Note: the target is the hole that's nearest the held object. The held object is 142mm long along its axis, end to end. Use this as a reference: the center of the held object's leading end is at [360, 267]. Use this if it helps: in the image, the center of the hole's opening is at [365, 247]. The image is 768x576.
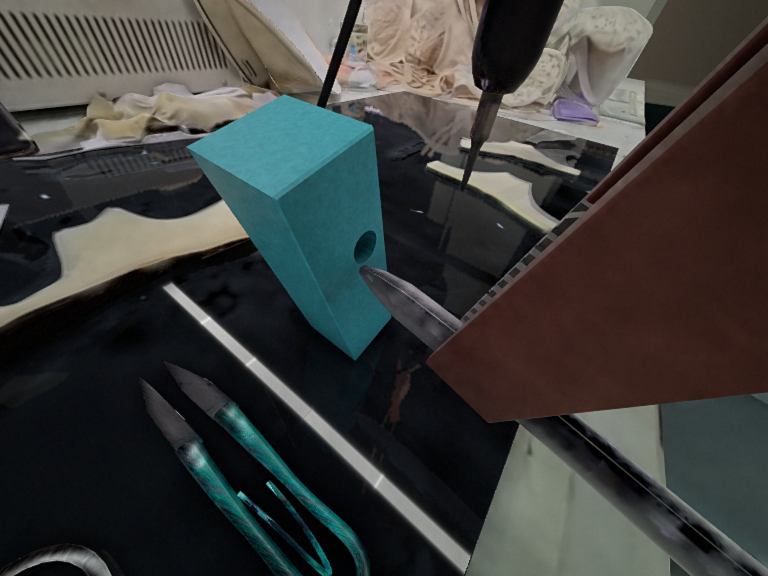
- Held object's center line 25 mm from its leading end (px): [424, 320]
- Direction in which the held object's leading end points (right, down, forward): [-0.73, -0.60, 0.32]
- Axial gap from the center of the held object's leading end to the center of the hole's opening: 2 mm
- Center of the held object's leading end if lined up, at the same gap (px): [369, 249]
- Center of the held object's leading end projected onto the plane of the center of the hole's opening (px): [355, 264]
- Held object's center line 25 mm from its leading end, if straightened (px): [430, 311]
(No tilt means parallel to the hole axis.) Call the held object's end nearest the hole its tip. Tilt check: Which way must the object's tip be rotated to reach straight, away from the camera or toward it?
The tip must be rotated 3° away from the camera.
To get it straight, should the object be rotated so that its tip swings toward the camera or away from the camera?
Away from the camera
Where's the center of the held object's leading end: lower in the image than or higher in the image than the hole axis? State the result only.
Lower
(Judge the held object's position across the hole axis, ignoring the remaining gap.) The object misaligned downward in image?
Yes
